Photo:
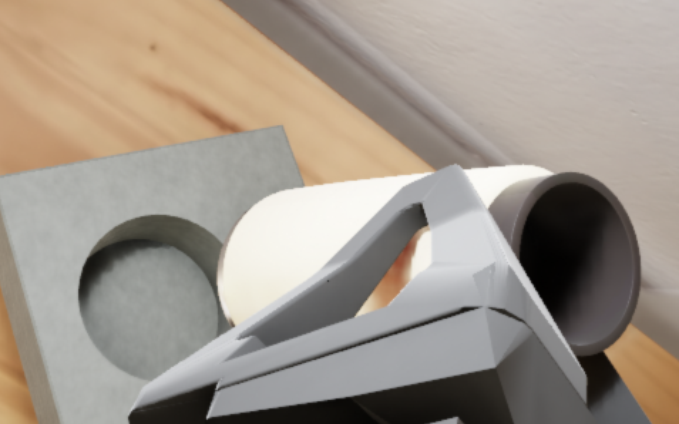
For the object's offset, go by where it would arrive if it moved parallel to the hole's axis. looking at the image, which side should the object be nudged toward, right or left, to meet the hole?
left
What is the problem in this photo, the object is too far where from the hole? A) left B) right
B
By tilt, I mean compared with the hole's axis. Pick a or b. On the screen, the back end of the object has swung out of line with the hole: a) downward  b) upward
a
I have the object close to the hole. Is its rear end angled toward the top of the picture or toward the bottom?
Bottom
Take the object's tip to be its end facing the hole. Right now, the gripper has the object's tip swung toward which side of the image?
Left
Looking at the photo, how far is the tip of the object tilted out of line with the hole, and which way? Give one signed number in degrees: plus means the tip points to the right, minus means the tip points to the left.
-5.0°
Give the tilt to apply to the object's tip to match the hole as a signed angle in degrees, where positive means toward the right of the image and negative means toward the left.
+5.0°
